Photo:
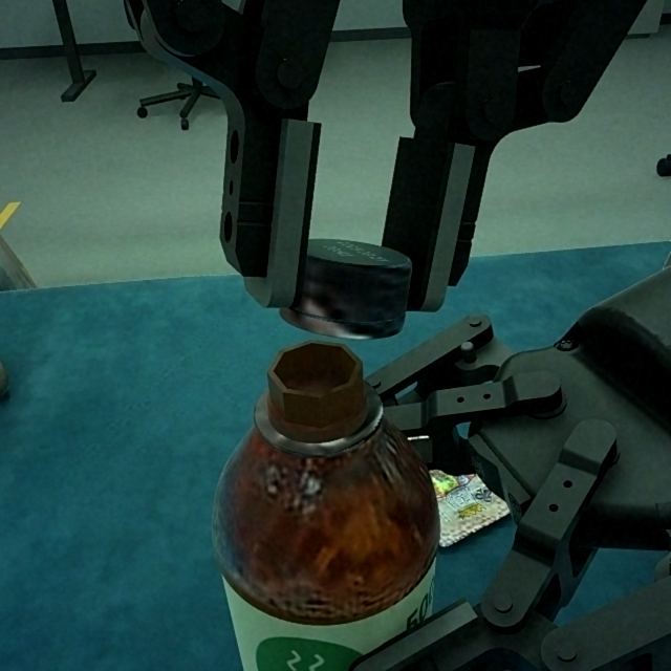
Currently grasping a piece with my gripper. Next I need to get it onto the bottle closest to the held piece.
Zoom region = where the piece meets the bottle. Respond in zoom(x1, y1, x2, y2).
zoom(220, 200, 460, 440)
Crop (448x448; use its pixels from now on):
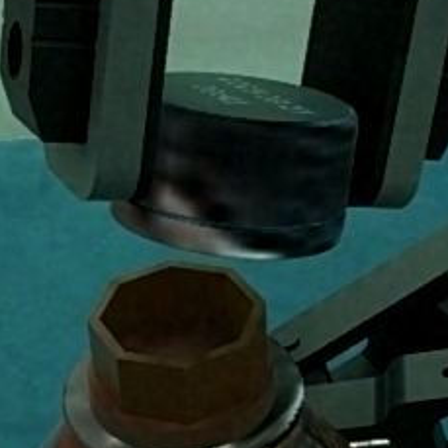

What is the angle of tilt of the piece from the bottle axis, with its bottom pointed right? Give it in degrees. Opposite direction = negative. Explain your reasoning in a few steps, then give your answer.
Bottom at [225, 220]
10 mm back along its center line: [236, 141]
If it were straight, that would be at [223, 149]
The difference has a component of 13.4 px right
At about 8.45 px/mm, that's 13.4 / 8.45 = 1.6 mm
Its back end leans asin(1.6 / 10) = 9° that way, so its bottom points left
So: -9

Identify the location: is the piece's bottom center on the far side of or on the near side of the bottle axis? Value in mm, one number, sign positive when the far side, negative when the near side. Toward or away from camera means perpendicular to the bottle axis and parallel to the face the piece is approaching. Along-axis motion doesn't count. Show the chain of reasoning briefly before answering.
Bottom at [225, 220], bottle at [176, 310]
Gap along the axis ≈ 14.9 mm
Pushed straight on, it lands at [229, 317]
Its miss has a component of 9.6 px to the near side
Scale that way ≈ 4.7 px/mm
Offset = 9.6 / 4.7 = 2.0 mm
So: -2.0

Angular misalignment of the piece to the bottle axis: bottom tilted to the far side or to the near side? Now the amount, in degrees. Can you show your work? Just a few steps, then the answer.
If it were straight, the piece would be seen about 57° from end-on
It's seen about 73° from end-on
Its back end leans 73 - 57 = 16° to the far side, so its bottom points to the near side
So: near side, 16 deg

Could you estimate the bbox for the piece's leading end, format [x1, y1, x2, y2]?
[109, 186, 341, 260]

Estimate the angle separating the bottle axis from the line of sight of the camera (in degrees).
53 deg

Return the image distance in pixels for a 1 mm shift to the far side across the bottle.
4.7

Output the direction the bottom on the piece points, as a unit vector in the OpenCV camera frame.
[-0.12, 0.94, 0.32]

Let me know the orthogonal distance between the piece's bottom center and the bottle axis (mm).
7.1 mm
